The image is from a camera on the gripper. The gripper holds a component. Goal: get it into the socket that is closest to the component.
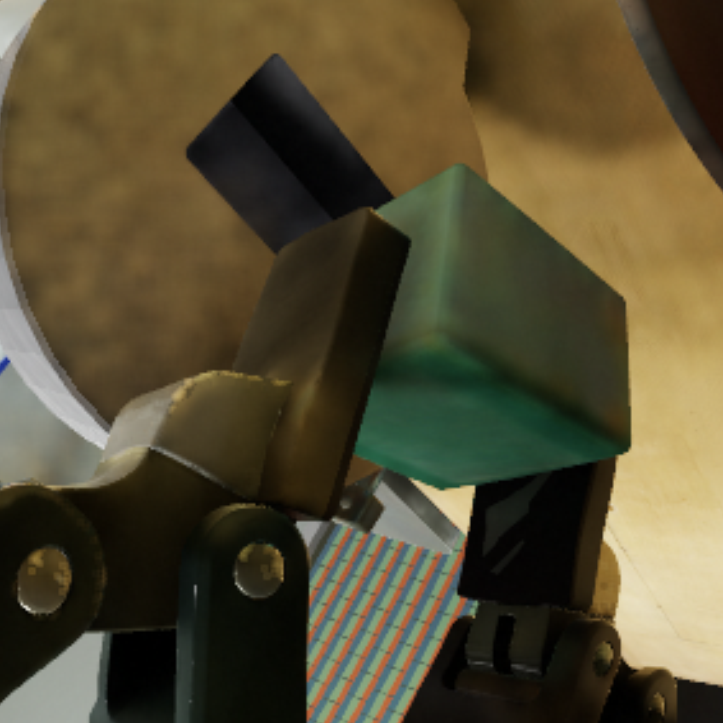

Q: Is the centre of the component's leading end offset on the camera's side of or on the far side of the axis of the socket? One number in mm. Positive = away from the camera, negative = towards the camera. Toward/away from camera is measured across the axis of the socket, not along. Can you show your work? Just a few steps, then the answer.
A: Leading end at (364, 382), socket at (306, 185)
Gap along the axis ≈ 17.8 mm
Pushed straight in, it lands at (296, 377)
Its miss has a component of 30.9 px towards the camera
Scale that way ≈ 4.32 px/mm
Offset = 30.9 / 4.32 = 7.2 mm
=> -7.2
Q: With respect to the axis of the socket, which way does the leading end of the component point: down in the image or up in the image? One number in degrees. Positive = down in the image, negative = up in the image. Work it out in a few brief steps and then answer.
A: Leading end at (364, 382)
30 mm back along its center line: (513, 330)
If it were straight, that would be at (519, 387)
The difference has a component of 56.0 px up in the image
At about 7.41 px/mm, that's 56.0 / 7.41 = 7.6 mm
Its back end leans asin(7.6 / 30) = 15° that way, so its leading end points down in the image
=> 15
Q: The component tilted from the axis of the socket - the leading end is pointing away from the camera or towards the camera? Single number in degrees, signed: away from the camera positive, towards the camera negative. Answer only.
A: -3
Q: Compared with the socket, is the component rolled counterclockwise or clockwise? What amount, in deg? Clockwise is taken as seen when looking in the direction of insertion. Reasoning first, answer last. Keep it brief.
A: Across its leading end, its midline runs from (351, 456) to (376, 314)
Matched to the socket, that would run from (338, 449) to (386, 322)
So it's rolled about 12° counterclockwise
=> counterclockwise, 12 degrees
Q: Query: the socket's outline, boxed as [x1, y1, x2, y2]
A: [182, 49, 405, 322]
